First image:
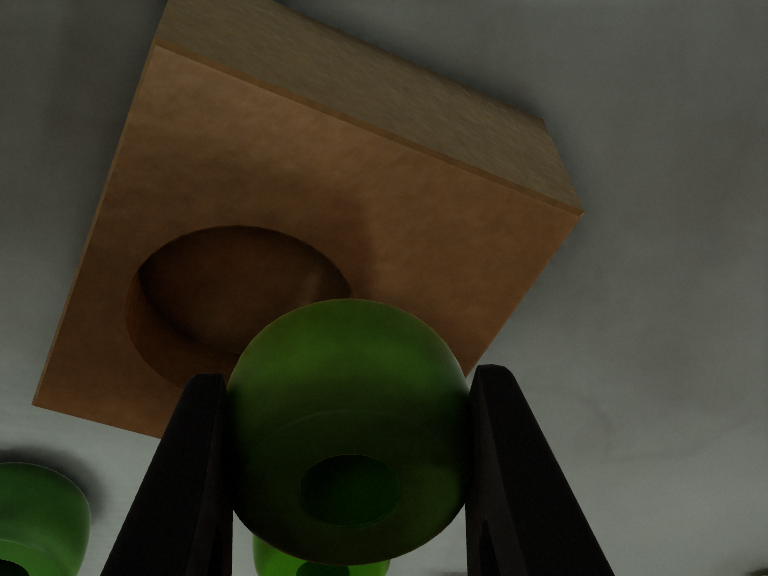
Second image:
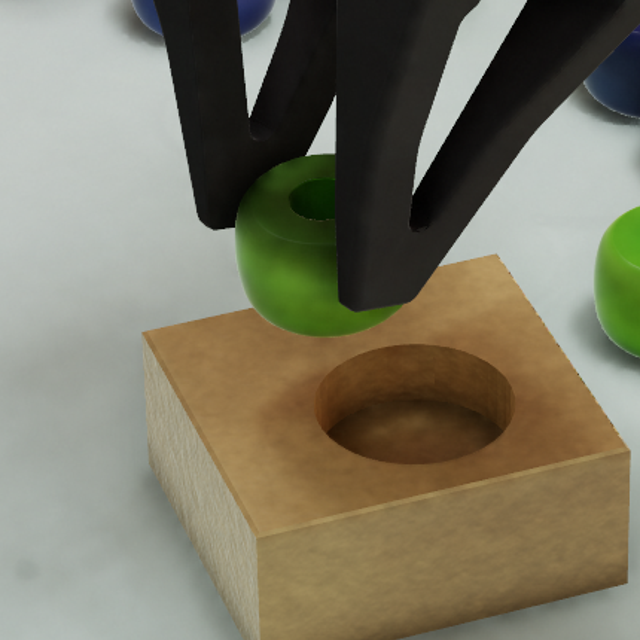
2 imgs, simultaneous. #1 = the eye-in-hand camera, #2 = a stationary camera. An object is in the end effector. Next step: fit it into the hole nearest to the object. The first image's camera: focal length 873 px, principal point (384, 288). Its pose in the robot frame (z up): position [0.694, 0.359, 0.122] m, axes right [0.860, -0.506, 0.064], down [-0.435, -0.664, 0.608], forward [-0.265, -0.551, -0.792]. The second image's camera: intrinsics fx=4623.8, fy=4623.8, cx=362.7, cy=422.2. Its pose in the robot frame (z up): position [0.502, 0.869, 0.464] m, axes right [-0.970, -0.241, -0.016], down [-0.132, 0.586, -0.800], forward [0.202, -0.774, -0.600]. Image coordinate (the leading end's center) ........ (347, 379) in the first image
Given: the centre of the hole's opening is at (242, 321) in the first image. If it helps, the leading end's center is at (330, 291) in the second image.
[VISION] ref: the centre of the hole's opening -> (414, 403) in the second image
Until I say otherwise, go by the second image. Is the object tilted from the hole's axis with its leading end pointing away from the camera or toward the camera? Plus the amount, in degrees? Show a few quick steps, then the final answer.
If it were straight, the object would be seen about 55° from end-on
It's seen about 51° from end-on
Its tail end leans 55 - 51 = 4° toward the camera, so its leading end points away from the camera
Answer: 4 degrees away

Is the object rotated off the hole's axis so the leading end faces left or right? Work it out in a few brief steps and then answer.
Leading end at (330, 291)
10 mm back along its center line: (326, 241)
If it were straight, that would be at (329, 238)
The difference has a component of 2.7 px left
At about 6.42 px/mm, that's 2.7 / 6.42 = 0.4 mm
Its tail end leans asin(0.4 / 10) = 2° that way, so its leading end points right
Answer: Right

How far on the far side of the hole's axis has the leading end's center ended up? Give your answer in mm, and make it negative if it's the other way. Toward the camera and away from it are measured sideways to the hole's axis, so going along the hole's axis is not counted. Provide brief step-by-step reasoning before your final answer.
The second image: leading end at (330, 291), hole at (414, 403)
The first image: leading end at (347, 379), hole at (242, 321)
Let g be the gap along the axis, d the offset away from the second image's camera, and s the offset to the right in the second image
s ≈ -12.9 mm
In the second image it looks 17.7 mm out along the axis: 0.8 g + 0.6 d + 0.01 s = 17.7
In the first image it looks 13.2 mm across the axis (right is positive): 0.82 d - 0.58 s = 13.2
Solving: g = 17.1 mm, d = 7.0 mm
Answer: 7.0

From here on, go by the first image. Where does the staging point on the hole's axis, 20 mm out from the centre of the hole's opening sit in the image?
(231, 427)

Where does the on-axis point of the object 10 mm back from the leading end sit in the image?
(348, 436)

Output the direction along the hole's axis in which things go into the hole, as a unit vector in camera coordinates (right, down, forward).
[-0.06, -0.61, 0.79]

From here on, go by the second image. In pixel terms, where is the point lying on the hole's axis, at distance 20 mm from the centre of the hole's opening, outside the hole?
(413, 300)

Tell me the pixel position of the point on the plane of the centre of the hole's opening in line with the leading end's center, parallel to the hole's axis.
(332, 378)

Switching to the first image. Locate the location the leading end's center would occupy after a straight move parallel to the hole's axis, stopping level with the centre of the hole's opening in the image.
(343, 294)
